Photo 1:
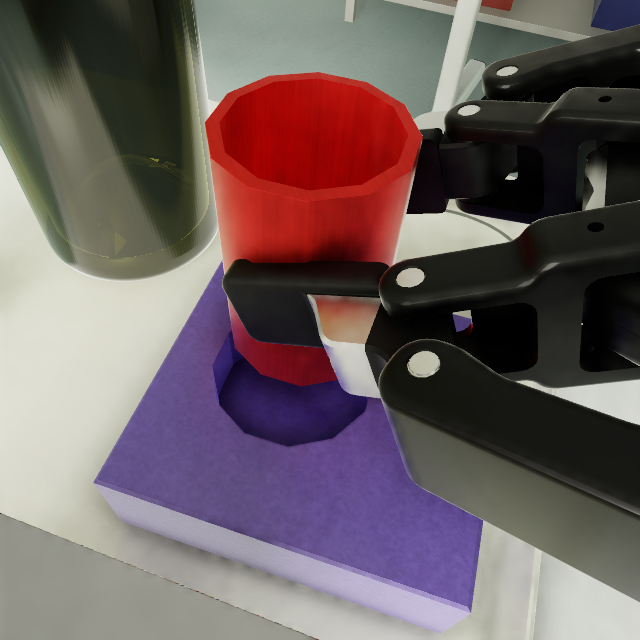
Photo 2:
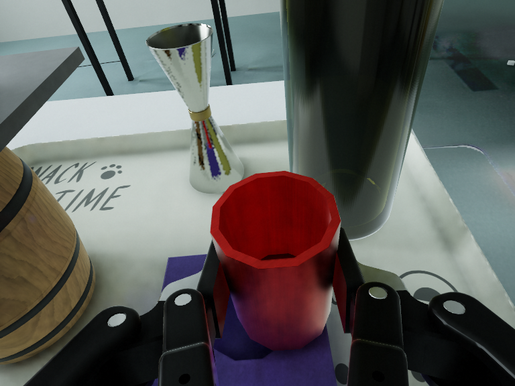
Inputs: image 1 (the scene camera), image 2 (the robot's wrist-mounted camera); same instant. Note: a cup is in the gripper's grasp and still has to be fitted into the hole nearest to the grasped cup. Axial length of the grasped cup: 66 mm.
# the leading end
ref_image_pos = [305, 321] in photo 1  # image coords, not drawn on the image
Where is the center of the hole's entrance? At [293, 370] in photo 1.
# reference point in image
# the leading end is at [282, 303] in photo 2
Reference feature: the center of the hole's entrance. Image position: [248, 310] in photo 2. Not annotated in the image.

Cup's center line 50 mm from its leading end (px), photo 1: [311, 189]
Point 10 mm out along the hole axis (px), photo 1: [294, 350]
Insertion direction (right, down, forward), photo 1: [-0.05, 0.60, 0.80]
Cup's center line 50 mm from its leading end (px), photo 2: [276, 240]
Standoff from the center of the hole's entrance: 0.6 mm
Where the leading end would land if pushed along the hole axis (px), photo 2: [282, 303]
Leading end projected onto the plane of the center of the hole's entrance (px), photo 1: [305, 322]
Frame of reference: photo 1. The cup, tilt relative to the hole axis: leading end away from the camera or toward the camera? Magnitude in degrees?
Toward, 1 degree
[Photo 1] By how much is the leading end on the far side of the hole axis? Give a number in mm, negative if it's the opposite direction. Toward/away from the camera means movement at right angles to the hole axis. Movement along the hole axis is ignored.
17.0
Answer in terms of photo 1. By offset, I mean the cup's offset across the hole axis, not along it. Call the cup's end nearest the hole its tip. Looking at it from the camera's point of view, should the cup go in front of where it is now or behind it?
front
